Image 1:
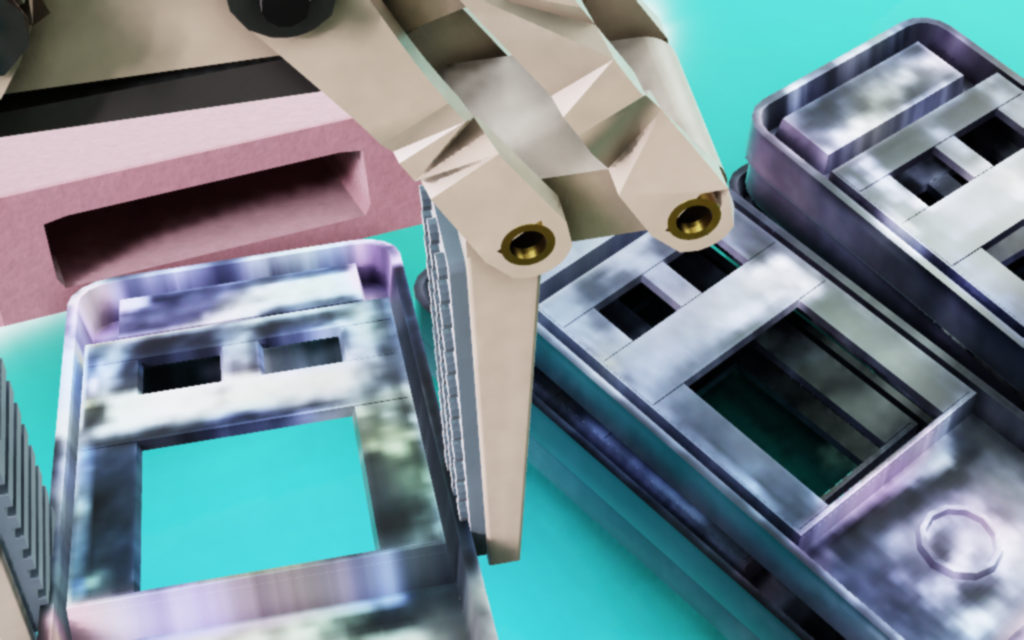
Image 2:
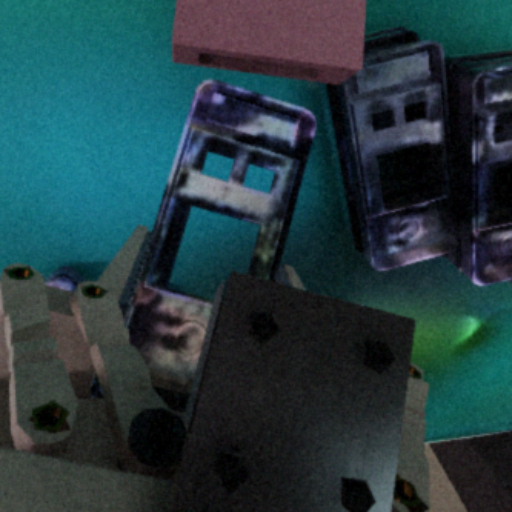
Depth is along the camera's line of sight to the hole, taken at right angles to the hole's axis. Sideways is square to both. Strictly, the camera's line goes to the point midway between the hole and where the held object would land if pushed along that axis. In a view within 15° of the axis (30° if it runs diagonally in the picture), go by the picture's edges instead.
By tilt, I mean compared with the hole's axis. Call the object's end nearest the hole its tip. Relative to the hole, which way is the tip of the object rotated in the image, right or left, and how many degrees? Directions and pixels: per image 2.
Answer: Right, 11 degrees

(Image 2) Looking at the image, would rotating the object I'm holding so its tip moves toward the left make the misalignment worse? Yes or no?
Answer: No

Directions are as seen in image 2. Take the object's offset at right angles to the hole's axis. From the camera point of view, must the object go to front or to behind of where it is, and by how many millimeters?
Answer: To front, 9 mm

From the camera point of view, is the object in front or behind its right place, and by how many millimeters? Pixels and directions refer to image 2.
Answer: Behind, 9 mm

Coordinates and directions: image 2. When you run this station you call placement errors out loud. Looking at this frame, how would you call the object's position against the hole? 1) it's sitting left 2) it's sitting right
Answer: 1

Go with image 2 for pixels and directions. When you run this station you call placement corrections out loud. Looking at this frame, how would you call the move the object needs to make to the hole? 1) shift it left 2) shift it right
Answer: 2

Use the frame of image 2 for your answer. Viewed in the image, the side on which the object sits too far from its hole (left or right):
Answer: Left
